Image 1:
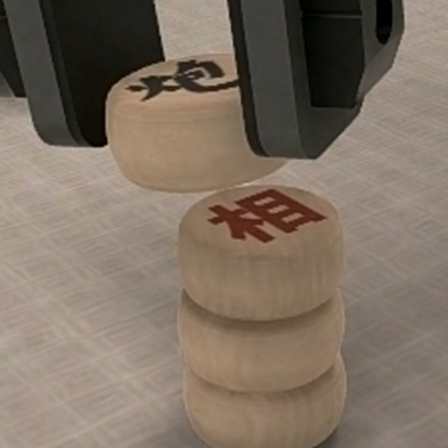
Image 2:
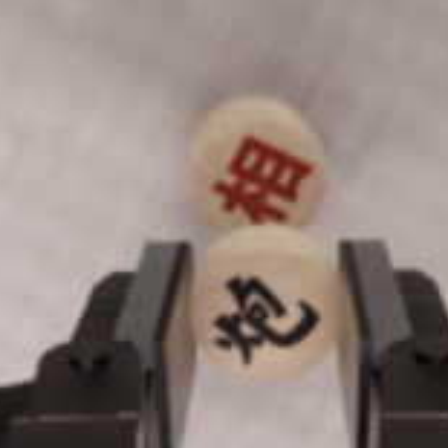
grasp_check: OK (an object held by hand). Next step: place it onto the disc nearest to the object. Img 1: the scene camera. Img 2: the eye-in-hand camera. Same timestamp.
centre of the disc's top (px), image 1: (260,215)
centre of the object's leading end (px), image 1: (211,158)
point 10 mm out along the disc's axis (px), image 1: (257,151)
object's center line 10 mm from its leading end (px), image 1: (199,84)
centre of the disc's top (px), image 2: (259,185)
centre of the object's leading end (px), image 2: (267,289)
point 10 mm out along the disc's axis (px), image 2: (265,203)
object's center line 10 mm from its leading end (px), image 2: (266,315)
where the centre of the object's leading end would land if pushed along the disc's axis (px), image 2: (259,257)
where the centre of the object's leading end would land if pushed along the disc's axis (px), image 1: (217,257)

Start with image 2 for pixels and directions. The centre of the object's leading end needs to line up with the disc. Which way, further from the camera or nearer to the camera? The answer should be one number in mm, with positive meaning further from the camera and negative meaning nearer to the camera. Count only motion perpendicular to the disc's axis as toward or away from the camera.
-12.7

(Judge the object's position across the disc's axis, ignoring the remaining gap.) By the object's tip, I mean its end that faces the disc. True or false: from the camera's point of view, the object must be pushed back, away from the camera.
False

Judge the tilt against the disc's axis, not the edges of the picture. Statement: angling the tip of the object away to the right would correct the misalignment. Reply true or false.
false

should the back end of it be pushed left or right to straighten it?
right

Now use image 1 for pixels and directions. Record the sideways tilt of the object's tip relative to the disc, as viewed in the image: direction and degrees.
Right, 5°

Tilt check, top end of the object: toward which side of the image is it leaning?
Left

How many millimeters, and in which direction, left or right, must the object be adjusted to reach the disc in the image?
6.2 mm, right

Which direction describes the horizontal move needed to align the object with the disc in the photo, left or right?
Right
